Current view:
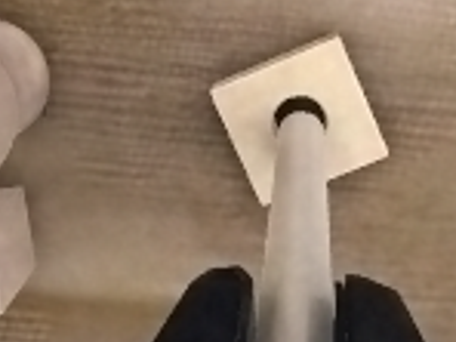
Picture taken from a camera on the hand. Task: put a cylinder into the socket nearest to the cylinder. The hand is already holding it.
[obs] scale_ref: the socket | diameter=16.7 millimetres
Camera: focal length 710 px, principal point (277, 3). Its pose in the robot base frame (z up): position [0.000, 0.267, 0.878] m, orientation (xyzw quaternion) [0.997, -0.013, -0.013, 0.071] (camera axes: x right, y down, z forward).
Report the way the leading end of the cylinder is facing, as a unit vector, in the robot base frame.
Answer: [0.01, 0.07, -1.00]
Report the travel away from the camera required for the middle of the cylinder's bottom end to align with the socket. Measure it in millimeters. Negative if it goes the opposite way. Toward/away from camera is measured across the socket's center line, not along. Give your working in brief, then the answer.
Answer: Leading end at (301, 133), socket at (299, 122)
Gap along the axis ≈ 0.8 mm
Pushed straight in, it lands at (301, 132)
Its miss has a component of 10.4 px farther from the camera
Scale that way ≈ 2.98 px/mm
Offset = 10.4 / 2.98 = 3.5 mm
Answer: -3.5
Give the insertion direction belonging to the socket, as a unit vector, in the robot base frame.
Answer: [0.00, 0.00, -1.00]
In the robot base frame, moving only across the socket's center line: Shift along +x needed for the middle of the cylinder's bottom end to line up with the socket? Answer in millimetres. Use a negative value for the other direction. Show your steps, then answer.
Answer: Move right ≈ -0.4 mm, along [1.00, 0.00, 0.00]
Move farther from the camera ≈ -3.5 mm, along [0.00, -1.00, 0.00]
x: -0.4 × 1.0 + -3.5 × 0.0 = -0.4 mm
Answer: -0.4
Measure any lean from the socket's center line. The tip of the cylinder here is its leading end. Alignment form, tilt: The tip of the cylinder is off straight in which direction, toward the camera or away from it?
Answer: The tip is off straight by 4° toward the camera.
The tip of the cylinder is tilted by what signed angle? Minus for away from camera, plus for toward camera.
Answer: +4°
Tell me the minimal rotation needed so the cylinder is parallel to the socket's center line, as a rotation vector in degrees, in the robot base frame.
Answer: [-4, 1, 0]
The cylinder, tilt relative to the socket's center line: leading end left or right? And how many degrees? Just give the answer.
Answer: 1° right
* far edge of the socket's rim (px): (300, 147)
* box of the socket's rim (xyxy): [273, 96, 325, 147]
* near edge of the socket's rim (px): (298, 96)
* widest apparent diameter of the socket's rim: 53 px
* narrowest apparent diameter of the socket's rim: 51 px
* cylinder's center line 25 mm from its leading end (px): (301, 166)
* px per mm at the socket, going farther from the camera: 3.0
